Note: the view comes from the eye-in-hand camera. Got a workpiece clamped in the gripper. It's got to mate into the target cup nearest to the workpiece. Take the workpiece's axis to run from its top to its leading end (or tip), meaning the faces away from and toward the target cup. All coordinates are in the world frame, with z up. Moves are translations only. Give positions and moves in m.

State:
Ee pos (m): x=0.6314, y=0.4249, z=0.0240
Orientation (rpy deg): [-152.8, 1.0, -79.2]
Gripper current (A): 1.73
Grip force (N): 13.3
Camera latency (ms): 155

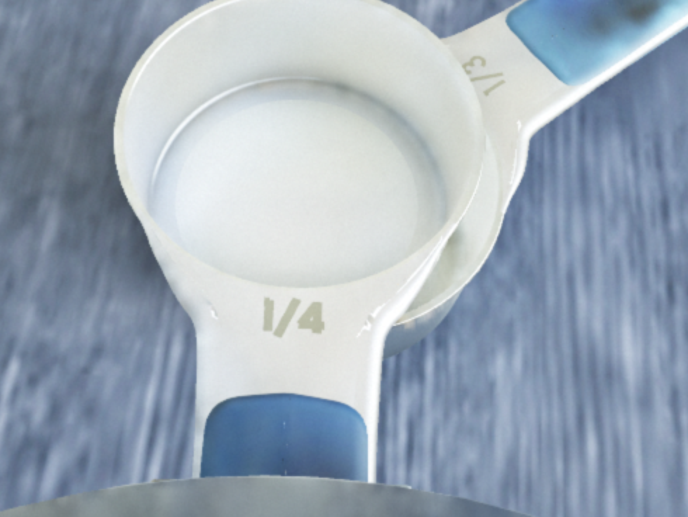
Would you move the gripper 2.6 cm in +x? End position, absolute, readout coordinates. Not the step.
x=0.6574, y=0.4249, z=0.0240

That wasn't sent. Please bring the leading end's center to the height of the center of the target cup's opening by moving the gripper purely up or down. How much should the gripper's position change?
x=0.0000, y=0.0000, z=-0.0114
